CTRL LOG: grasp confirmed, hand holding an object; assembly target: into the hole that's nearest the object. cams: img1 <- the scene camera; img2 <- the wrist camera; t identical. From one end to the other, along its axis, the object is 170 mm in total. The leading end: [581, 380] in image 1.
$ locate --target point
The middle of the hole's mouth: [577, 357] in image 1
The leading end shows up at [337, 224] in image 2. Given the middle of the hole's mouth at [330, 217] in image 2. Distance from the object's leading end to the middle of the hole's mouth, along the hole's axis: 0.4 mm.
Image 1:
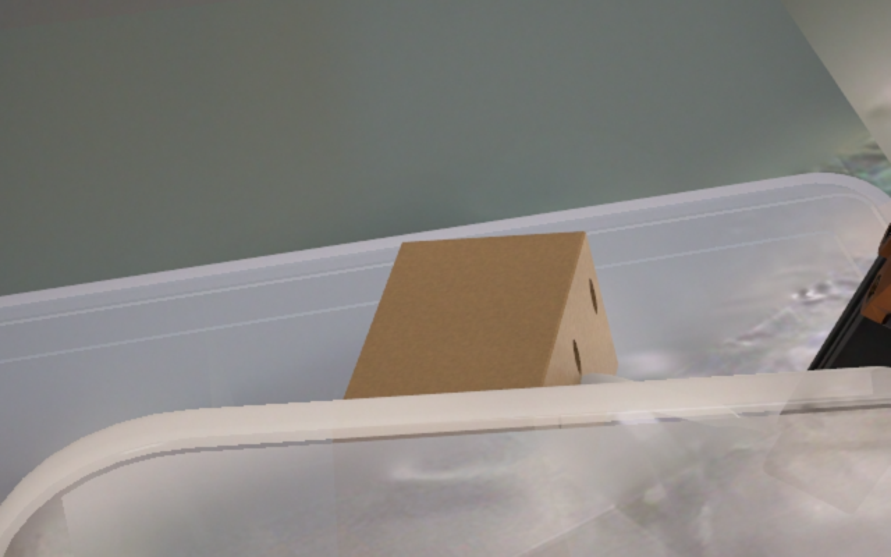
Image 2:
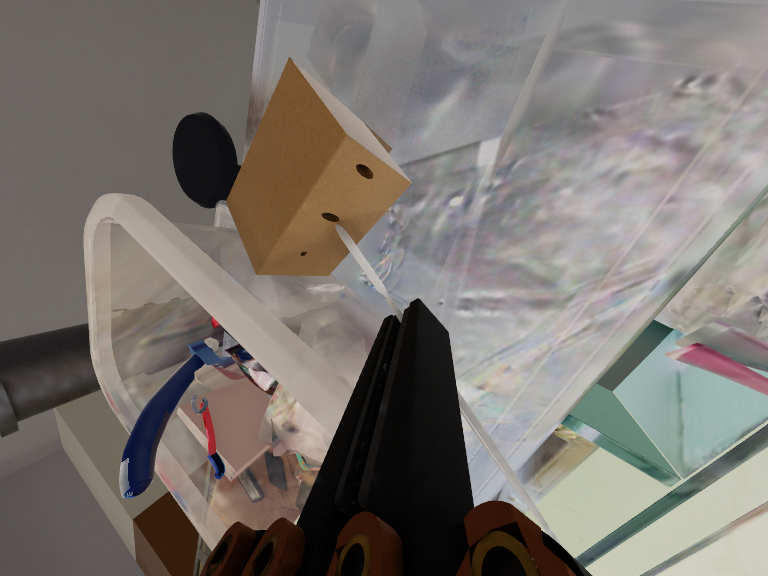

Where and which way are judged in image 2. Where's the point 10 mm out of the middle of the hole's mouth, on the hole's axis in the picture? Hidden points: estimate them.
[342, 236]

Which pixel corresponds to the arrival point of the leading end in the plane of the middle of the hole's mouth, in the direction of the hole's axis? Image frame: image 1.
[579, 380]

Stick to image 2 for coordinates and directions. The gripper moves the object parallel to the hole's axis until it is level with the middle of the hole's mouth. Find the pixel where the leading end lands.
[336, 224]

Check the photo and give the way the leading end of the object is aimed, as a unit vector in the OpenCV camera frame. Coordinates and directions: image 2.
[-0.57, -0.82, 0.01]

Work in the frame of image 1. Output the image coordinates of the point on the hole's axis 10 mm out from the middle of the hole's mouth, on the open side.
[621, 355]

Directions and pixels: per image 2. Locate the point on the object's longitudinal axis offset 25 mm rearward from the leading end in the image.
[371, 275]

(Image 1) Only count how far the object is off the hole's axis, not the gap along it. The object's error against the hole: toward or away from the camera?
Away

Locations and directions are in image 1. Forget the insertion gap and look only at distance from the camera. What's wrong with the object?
Too far from the camera.

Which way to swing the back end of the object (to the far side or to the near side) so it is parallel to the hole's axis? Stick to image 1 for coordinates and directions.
Near side

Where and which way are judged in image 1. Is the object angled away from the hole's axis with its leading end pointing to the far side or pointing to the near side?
Near side

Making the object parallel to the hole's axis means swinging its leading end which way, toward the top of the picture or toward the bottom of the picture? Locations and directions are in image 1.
Down

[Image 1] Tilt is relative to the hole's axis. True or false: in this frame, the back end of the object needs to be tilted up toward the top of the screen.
True

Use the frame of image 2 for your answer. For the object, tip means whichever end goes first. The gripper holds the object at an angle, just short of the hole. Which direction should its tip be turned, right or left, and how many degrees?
Right, 3.7 degrees

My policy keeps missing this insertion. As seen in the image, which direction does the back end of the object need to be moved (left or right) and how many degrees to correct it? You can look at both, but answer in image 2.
Left, 3.7 degrees
